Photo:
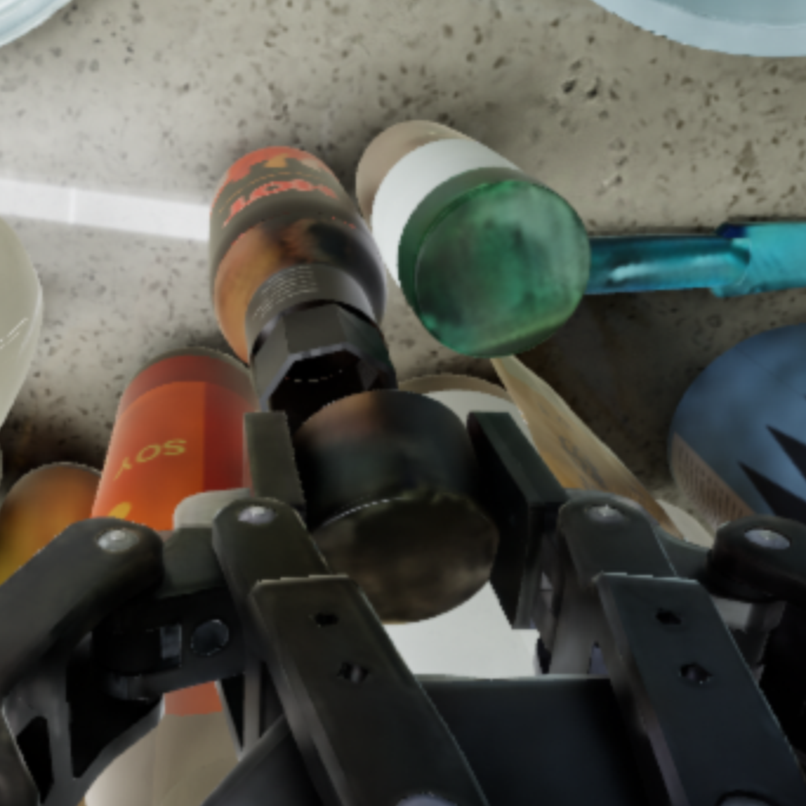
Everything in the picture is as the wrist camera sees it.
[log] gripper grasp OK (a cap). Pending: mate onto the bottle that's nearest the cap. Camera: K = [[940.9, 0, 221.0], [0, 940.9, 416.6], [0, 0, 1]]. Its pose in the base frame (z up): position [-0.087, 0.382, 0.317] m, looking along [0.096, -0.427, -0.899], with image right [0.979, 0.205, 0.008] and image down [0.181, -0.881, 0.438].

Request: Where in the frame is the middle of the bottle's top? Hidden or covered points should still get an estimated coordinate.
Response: (331, 409)

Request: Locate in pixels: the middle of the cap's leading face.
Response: (376, 460)

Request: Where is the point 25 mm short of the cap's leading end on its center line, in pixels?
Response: (398, 567)

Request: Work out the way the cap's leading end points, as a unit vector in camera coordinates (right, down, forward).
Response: [-0.01, -0.66, 0.75]

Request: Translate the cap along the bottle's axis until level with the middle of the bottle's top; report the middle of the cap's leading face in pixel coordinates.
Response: (365, 426)

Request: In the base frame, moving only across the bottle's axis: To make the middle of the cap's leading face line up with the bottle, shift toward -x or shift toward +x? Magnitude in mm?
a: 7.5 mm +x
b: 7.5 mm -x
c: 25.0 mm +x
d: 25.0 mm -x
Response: b

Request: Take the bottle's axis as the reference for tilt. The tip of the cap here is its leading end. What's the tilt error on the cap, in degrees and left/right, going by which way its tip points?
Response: 4° right

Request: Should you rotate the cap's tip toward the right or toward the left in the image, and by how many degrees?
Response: Toward the left, 4°

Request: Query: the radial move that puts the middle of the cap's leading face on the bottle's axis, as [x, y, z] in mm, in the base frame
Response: [-7.5, 2.3, 0.0]

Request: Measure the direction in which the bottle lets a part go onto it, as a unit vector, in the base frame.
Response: [0.00, 0.00, -1.00]

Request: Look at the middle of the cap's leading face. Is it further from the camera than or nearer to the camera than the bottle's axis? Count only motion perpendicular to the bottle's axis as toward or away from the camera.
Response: further

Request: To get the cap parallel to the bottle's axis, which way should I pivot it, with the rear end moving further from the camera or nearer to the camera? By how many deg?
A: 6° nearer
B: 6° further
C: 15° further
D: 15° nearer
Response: D

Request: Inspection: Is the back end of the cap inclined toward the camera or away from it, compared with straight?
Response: The back end is inclined 15° away from the camera.

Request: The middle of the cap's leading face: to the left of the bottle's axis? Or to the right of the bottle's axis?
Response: right

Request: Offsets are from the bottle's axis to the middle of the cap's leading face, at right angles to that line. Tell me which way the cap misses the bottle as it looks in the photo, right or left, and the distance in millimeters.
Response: Right, 5.3 millimeters

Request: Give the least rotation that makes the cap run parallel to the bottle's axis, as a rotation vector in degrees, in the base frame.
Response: [-15, -3, 0]

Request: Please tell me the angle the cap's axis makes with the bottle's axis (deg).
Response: 15°
